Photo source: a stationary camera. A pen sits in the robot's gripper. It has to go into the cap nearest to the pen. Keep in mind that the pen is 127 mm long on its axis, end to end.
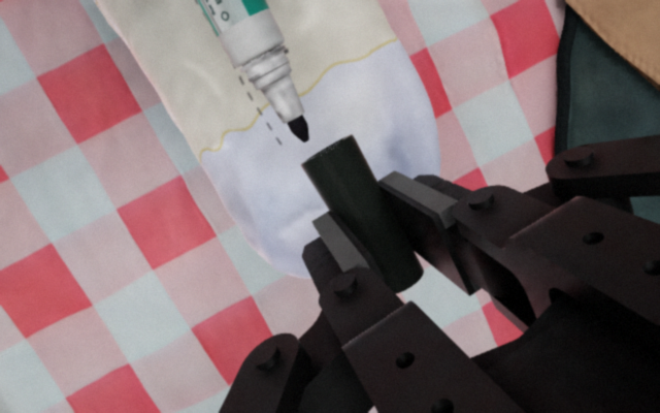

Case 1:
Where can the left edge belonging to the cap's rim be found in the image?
(305, 161)
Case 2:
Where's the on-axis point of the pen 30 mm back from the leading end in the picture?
(254, 43)
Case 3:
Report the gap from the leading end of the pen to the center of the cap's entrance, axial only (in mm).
4 mm
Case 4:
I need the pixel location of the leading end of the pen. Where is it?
(306, 141)
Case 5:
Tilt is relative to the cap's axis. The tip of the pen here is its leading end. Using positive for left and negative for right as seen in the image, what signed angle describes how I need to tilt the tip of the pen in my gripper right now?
-2°
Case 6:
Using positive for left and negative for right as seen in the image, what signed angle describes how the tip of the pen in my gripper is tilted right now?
2°
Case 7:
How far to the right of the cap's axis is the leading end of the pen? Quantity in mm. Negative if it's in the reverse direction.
-4
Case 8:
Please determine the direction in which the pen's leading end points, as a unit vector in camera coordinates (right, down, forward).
[0.45, 0.83, 0.31]
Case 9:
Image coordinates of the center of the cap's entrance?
(325, 149)
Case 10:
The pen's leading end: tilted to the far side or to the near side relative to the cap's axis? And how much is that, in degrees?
Far side, 10°
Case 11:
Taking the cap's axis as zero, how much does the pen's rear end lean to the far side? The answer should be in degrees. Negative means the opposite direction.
-10
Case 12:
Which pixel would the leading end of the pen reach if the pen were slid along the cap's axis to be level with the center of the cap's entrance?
(314, 154)
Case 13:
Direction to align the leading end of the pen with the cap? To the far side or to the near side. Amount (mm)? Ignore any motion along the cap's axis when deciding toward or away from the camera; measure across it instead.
Can't tell exactly from this view: somewhere between 32 mm to the near side and 3 mm to the near side. A closer look or another angle would help.
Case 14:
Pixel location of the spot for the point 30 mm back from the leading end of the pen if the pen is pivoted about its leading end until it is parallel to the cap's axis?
(251, 47)
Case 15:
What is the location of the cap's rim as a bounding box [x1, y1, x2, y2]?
[305, 137, 346, 161]
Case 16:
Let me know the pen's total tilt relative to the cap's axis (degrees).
10°
